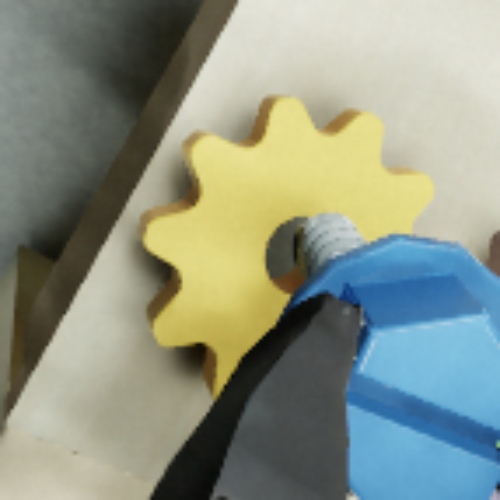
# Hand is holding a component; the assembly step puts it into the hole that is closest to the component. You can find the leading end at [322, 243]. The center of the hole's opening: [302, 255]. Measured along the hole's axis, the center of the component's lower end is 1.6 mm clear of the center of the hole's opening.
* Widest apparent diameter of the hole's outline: 80 px
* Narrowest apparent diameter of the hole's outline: 72 px
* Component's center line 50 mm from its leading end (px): [412, 391]
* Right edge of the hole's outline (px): [338, 252]
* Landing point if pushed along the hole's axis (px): [320, 241]
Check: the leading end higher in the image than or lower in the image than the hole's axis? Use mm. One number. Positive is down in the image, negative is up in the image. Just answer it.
-2
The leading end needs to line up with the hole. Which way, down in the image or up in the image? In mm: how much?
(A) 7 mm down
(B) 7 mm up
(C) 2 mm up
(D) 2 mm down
D
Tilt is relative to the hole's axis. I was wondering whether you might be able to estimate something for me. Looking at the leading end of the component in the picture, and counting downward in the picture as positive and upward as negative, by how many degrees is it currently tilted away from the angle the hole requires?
-8.2°
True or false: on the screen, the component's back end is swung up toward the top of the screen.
False
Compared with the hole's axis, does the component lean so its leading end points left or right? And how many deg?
Right, 5.5°
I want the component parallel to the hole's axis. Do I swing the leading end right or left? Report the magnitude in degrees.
Left, 5.5°
